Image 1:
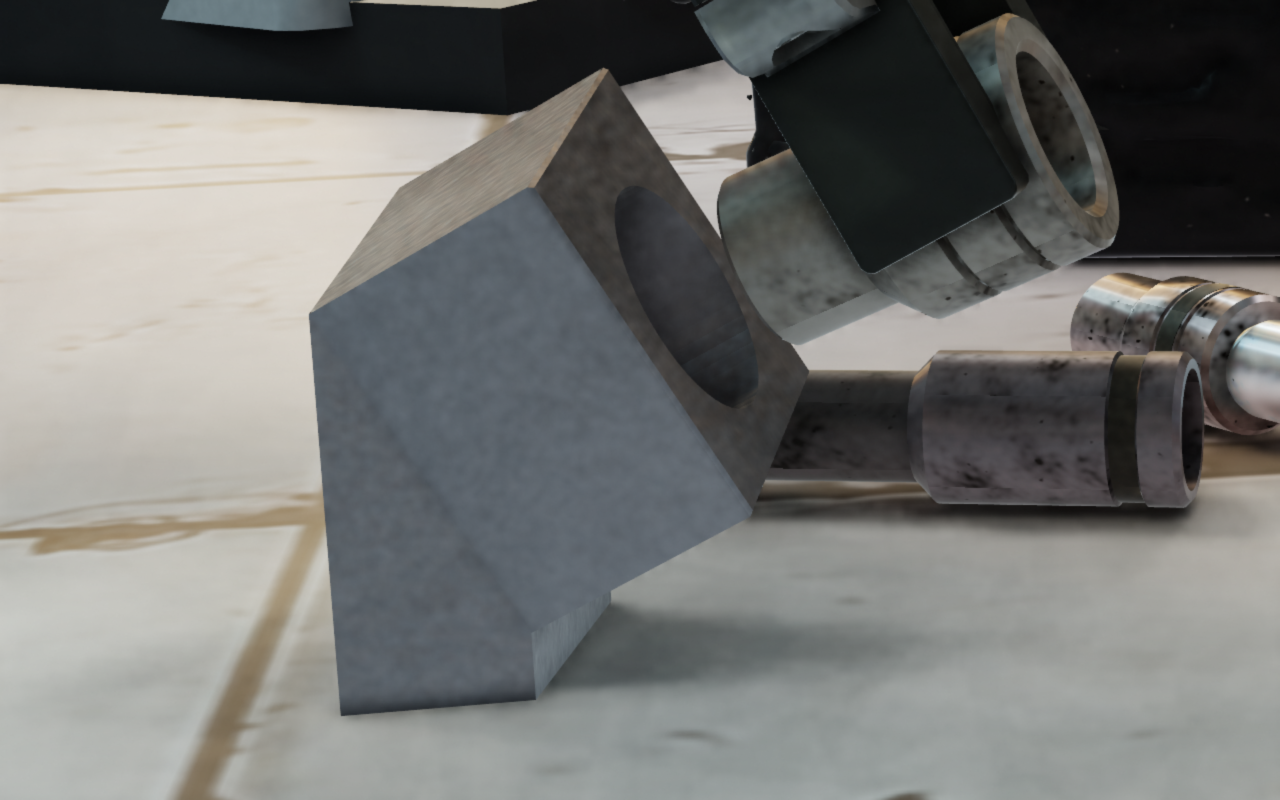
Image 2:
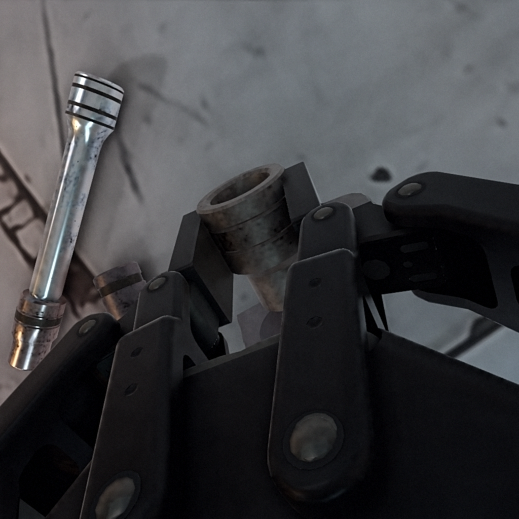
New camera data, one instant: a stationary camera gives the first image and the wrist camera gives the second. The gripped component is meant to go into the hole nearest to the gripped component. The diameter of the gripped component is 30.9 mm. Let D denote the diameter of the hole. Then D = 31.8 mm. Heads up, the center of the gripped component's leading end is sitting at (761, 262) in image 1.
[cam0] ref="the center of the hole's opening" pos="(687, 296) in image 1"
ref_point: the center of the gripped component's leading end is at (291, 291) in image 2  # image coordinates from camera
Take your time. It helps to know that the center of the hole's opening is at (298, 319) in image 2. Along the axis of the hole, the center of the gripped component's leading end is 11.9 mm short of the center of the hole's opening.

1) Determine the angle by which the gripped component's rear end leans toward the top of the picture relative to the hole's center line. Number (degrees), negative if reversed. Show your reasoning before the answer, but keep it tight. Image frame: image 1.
Leading end at (761, 262)
30 mm back along its center line: (971, 168)
If it were straight, that would be at (963, 149)
The difference has a component of 20.4 px toward the bottom of the picture
At about 8.16 px/mm, that's 20.4 / 8.16 = 2.5 mm
Its rear end leans asin(2.5 / 30) = 5° that way, so its leading end points toward the top of the picture
So: -5
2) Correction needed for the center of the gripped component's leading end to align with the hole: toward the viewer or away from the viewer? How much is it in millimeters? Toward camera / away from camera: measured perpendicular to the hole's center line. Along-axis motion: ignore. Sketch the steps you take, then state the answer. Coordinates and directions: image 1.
Image 1: leading end at (761, 262), hole at (687, 296)
Image 2: leading end at (291, 291), hole at (298, 319)
Let g be the gap along the axis, d the offset away from image 1's camera, and s the offset downward in image 1
s ≈ 0.8 mm
In image 1 it looks 10.2 mm out along the axis: 0.94 g + 0.35 d = 10.2
In image 2 it looks 2.8 mm across the axis (right is positive): -0.96 d + 0.27 s = 2.8
Solving: g = 11.9 mm, d = -2.7 mm
So: away, 2.7 mm
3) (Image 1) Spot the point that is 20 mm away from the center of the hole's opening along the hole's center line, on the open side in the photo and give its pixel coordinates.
(818, 223)
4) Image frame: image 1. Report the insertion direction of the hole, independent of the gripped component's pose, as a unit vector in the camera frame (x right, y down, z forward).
[-0.81, 0.45, 0.37]
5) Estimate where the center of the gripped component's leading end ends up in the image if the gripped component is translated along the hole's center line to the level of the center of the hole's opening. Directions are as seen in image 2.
(304, 315)
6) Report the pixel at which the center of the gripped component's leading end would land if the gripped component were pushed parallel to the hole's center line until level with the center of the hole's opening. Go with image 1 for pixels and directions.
(684, 305)
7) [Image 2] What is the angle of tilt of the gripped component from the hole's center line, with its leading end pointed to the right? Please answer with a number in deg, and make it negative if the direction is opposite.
-2
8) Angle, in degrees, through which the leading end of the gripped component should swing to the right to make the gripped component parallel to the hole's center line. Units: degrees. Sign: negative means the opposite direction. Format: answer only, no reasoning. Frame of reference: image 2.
2
